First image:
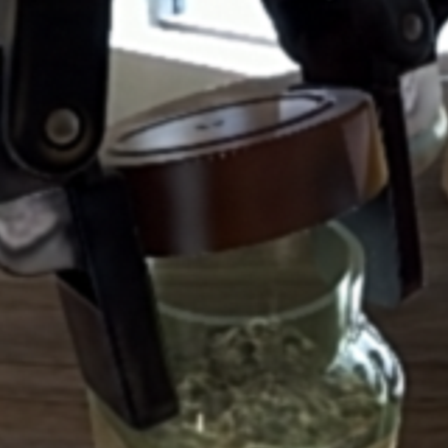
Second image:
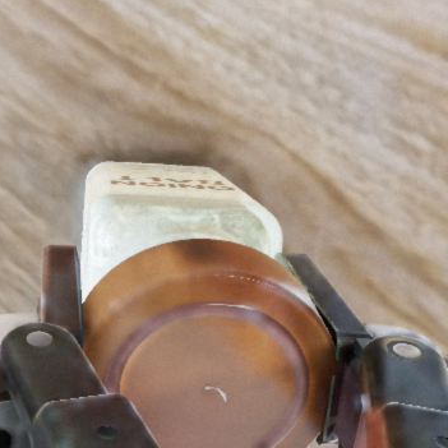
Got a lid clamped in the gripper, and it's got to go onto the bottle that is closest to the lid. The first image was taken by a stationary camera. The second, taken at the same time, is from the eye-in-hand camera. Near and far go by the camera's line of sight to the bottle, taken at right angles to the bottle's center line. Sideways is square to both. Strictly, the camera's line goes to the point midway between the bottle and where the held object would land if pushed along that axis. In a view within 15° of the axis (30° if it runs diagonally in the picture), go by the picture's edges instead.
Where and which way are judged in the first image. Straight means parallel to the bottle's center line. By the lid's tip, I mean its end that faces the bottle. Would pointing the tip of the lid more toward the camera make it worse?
Yes
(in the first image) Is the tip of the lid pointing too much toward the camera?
Yes
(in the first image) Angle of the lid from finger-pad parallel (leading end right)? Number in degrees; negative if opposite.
0
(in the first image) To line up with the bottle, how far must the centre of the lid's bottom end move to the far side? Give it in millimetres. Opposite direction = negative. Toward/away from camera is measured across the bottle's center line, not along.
-0.6
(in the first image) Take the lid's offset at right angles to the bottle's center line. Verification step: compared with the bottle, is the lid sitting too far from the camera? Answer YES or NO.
YES
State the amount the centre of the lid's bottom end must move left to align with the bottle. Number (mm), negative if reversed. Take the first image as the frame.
-0.3
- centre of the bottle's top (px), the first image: [238, 253]
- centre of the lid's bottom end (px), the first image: [236, 201]
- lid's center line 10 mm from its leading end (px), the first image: [222, 137]
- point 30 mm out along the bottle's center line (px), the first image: [235, 63]
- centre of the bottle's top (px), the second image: [189, 330]
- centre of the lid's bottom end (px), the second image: [194, 349]
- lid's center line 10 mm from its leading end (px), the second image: [204, 382]
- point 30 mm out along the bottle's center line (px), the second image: [212, 391]
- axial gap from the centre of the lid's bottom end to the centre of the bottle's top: 8.6 mm
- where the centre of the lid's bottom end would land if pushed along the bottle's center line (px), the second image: [188, 334]
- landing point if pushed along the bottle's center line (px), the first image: [236, 251]
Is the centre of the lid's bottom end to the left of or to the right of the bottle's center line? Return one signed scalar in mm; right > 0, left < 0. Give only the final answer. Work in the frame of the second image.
-0.4
